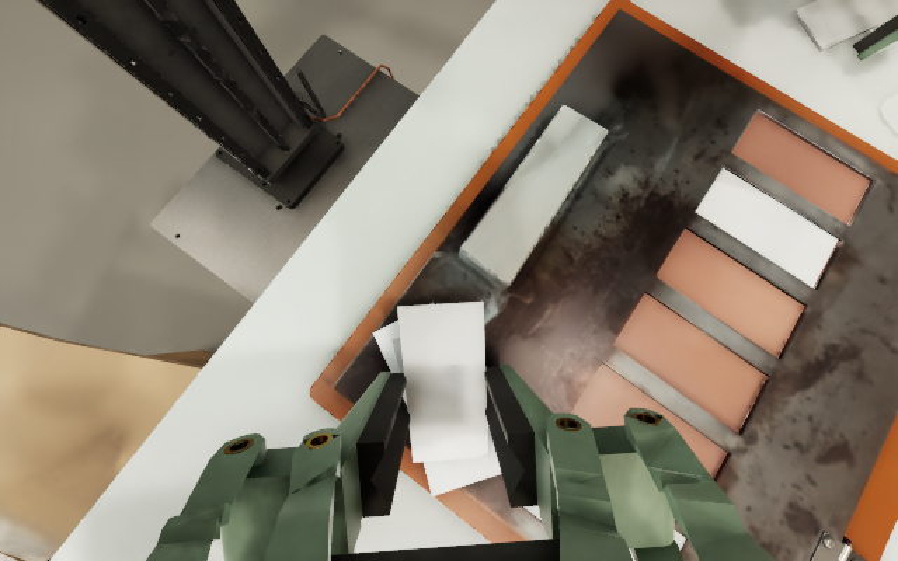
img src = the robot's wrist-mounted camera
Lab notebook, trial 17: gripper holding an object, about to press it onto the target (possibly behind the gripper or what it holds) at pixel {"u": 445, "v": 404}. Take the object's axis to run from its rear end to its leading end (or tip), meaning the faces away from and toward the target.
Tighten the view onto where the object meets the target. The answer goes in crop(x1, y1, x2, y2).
crop(180, 190, 530, 540)
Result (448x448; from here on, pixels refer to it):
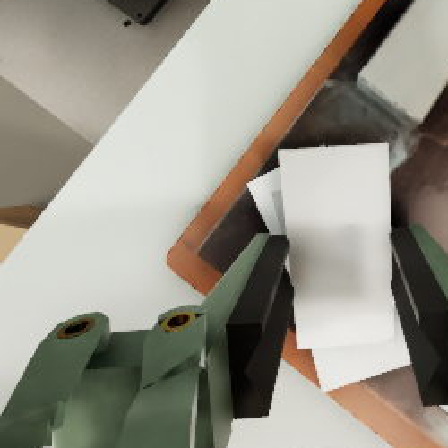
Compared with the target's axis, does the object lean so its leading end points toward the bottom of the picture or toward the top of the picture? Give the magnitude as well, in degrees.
22° up
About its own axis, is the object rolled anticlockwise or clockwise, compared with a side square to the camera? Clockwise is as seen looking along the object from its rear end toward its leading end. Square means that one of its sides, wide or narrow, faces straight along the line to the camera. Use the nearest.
Anticlockwise
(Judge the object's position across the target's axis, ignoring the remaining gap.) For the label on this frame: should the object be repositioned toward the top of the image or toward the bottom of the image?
Bottom
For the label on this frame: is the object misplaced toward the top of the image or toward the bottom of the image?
Top
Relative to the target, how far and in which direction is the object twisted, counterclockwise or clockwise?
It's twisted 12° clockwise.
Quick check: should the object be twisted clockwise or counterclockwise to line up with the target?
counterclockwise
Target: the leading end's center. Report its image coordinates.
[340, 250]
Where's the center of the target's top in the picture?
[339, 275]
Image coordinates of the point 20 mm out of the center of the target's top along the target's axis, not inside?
[340, 292]
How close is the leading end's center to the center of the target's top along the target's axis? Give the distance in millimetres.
Can't tell exactly when looking along the axis: probably 7 to 23 mm. A look from the side would settle it.
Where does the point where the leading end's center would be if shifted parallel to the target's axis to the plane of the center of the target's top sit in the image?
[339, 241]
